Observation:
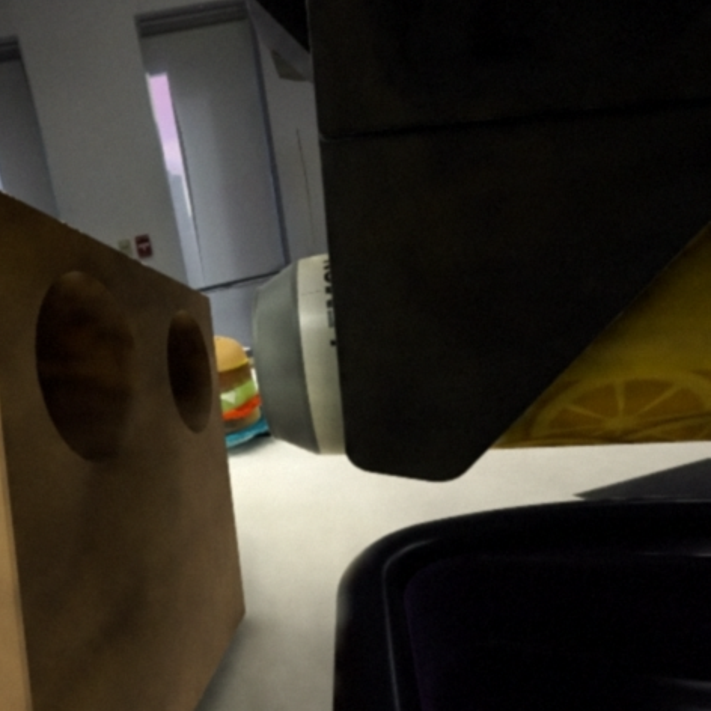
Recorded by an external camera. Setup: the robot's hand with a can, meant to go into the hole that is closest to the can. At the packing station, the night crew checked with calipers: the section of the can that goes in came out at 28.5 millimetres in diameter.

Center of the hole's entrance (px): [97, 367]
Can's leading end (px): [268, 364]
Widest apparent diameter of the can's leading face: 159 px
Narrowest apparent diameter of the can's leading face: 28 px
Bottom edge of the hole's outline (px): [111, 460]
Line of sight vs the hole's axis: 58.7°
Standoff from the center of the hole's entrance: 30 mm
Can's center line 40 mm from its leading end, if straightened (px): [631, 313]
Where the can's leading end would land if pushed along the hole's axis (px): [103, 386]
